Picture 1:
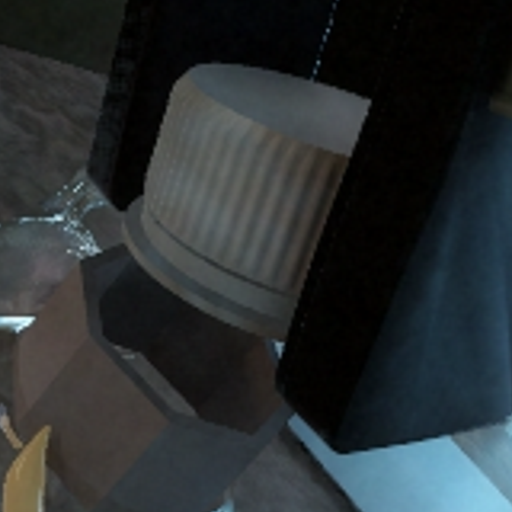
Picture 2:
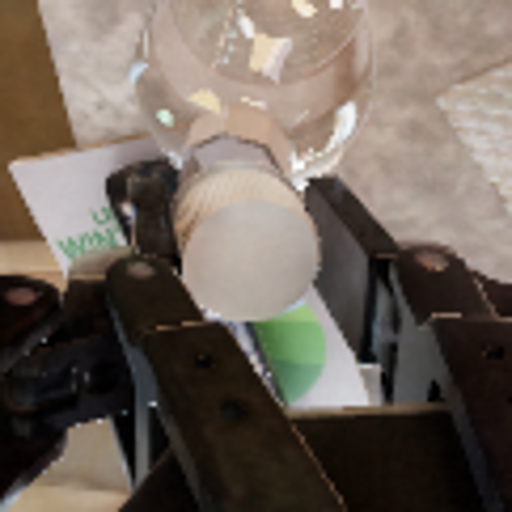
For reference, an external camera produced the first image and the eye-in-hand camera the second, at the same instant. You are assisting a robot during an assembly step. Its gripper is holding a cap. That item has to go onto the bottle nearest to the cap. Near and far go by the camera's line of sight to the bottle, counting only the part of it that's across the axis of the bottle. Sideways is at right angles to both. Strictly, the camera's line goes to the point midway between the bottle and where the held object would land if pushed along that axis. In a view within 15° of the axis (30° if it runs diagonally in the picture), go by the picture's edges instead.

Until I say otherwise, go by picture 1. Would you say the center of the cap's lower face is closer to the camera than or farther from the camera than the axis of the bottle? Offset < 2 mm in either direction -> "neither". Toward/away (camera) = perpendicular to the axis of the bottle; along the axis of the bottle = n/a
farther
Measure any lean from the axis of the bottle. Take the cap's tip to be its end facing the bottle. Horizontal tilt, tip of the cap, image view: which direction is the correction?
Left
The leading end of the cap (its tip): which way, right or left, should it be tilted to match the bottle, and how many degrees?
Left, 20°
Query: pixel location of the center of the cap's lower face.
(279, 267)
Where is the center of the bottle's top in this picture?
(191, 335)
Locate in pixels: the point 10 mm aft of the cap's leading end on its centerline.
(312, 170)
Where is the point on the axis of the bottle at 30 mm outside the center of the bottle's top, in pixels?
(404, 84)
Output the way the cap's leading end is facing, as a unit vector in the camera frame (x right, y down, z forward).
[-0.29, 0.92, 0.25]
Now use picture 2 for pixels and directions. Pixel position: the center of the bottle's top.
(230, 179)
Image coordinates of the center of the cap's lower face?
(236, 225)
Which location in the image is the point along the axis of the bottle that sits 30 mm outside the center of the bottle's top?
(212, 273)
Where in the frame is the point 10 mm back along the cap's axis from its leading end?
(245, 248)
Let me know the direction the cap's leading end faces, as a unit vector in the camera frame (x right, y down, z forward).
[-0.04, -0.30, 0.95]
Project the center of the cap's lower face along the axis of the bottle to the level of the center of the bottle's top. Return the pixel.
(240, 202)
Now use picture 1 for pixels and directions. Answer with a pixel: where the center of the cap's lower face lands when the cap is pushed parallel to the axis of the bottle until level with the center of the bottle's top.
(228, 326)
